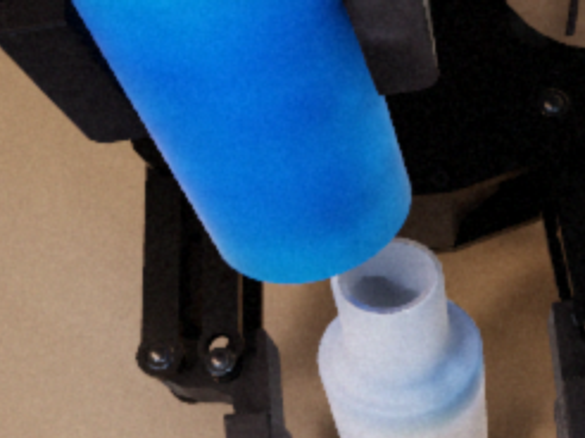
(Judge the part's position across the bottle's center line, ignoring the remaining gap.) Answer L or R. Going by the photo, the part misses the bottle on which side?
L
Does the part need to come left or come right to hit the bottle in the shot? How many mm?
Right, 8 mm
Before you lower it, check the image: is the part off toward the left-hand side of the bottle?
Yes
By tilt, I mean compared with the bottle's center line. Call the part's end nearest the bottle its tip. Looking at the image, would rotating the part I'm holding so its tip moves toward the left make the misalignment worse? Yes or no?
No
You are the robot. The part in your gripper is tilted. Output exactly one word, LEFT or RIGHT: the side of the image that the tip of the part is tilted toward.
RIGHT
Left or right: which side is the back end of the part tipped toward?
Left
